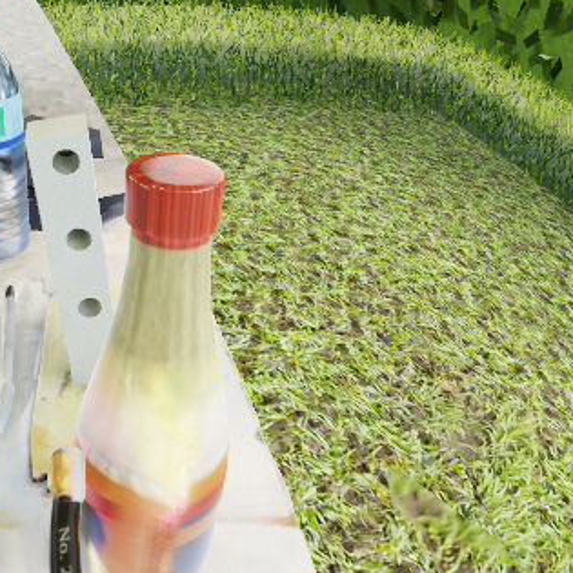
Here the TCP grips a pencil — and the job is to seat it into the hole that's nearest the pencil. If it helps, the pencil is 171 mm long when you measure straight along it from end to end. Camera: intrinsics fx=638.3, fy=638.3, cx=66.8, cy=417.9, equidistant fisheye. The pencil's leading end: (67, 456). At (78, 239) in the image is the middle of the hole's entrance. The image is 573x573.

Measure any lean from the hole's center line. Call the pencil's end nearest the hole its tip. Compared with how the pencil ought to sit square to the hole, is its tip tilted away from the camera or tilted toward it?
Away from the camera
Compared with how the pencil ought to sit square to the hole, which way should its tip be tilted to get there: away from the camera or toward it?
Toward it
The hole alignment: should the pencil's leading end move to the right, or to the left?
right
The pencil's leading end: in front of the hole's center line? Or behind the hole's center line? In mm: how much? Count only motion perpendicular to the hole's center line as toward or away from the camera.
in front, 0.4 mm
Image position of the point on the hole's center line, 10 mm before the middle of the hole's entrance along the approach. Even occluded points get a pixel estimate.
(79, 248)
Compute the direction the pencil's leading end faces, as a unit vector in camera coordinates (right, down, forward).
[-0.03, -0.67, 0.74]
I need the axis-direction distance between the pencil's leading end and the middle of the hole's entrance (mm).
153.3 mm
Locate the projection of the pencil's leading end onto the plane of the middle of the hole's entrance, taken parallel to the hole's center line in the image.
(63, 239)
